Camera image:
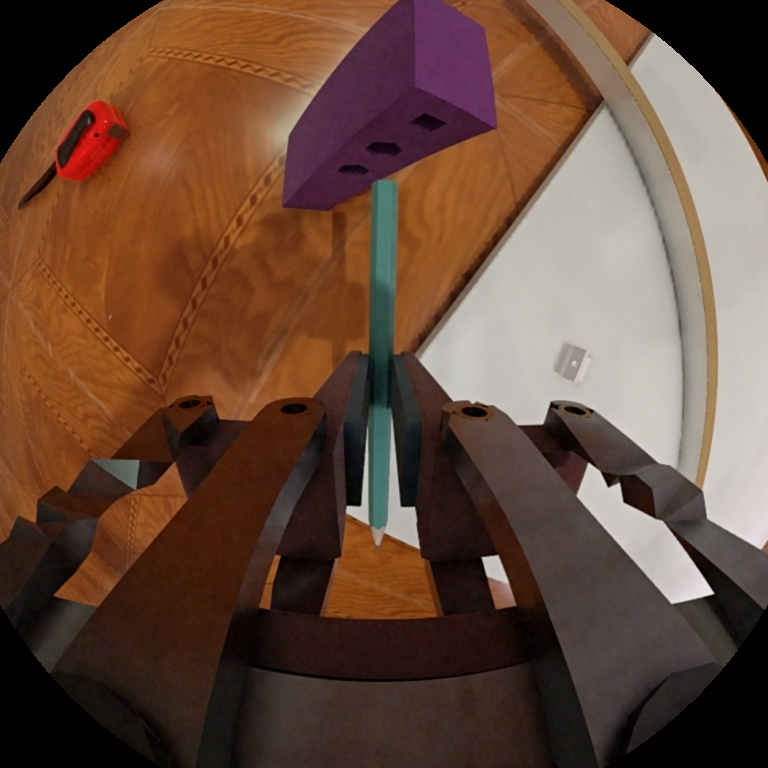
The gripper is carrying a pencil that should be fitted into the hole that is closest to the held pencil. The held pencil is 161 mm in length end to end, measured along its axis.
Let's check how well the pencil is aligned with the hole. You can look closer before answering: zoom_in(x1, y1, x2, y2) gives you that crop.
zoom_in(320, 110, 480, 270)
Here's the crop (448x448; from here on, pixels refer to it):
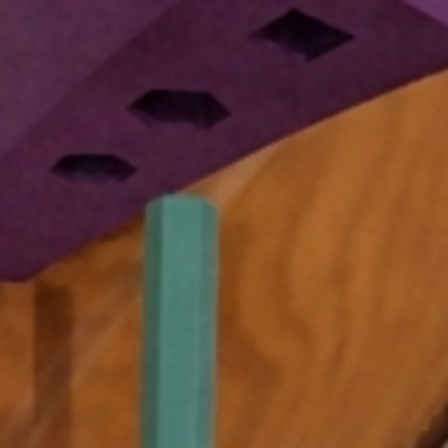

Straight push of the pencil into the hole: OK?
No. Shift the pencil 2.1 mm away from the viewer. Then slide it straight in.

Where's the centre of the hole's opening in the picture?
[178, 110]

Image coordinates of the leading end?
[182, 204]

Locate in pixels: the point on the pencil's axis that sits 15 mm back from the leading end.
[179, 317]

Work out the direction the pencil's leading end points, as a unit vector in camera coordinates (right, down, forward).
[0.02, -0.95, -0.32]

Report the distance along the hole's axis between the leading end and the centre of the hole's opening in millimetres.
14.7 mm

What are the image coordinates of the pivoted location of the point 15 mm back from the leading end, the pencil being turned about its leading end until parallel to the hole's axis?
[177, 316]

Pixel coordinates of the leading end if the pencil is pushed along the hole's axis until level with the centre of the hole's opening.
[185, 103]
